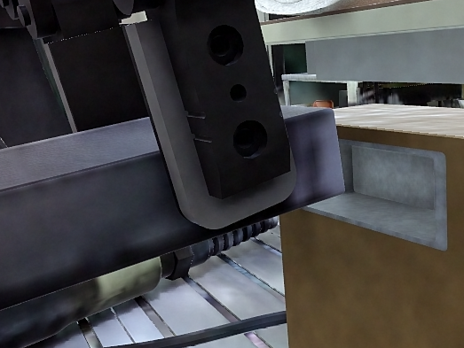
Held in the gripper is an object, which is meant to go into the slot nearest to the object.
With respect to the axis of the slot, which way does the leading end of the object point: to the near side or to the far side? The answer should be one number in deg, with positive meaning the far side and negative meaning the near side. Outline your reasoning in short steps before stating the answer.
Leading end at (272, 142)
50 mm back along its center line: (63, 200)
If it were straight, that would be at (59, 176)
The difference has a component of 1.0 px to the far side
At about 1.24 px/mm, that's 1.0 / 1.24 = 0.8 mm
Its rear end leans asin(0.8 / 50) = 1° that way, so its leading end points to the near side
=> -1
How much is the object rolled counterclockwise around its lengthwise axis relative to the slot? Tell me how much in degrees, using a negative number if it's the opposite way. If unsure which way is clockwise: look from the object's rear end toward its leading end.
1
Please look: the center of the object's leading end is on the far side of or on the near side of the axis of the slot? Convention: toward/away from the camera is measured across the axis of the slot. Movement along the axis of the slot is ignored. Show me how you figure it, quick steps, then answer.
Leading end at (272, 142), slot at (357, 183)
Gap along the axis ≈ 24.8 mm
Pushed straight in, it lands at (351, 129)
Its miss has a component of 5.1 px to the near side
Scale that way ≈ 2.3 px/mm
Offset = 5.1 / 2.3 = 2.2 mm
=> Near side
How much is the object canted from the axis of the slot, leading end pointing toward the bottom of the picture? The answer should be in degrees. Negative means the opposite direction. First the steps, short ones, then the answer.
Leading end at (272, 142)
50 mm back along its center line: (63, 200)
If it were straight, that would be at (59, 176)
The difference has a component of 24.8 px toward the bottom of the picture
At about 5.0 px/mm, that's 24.8 / 5.0 = 5.0 mm
Its rear end leans asin(5.0 / 50) = 6° that way, so its leading end points toward the top of the picture
=> -6
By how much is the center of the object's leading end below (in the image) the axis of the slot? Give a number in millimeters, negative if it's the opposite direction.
-14.6
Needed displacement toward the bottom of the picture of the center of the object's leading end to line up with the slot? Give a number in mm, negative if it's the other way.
14.6
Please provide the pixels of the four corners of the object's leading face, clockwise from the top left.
(213, 101), (335, 107), (348, 193), (226, 167)
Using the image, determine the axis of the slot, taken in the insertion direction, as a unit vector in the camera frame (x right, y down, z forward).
[0.80, -0.15, 0.58]
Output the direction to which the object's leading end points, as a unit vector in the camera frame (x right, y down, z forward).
[0.79, -0.25, 0.57]
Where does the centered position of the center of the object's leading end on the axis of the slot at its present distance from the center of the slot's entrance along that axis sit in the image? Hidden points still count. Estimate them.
(279, 201)
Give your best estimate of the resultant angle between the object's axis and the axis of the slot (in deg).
6
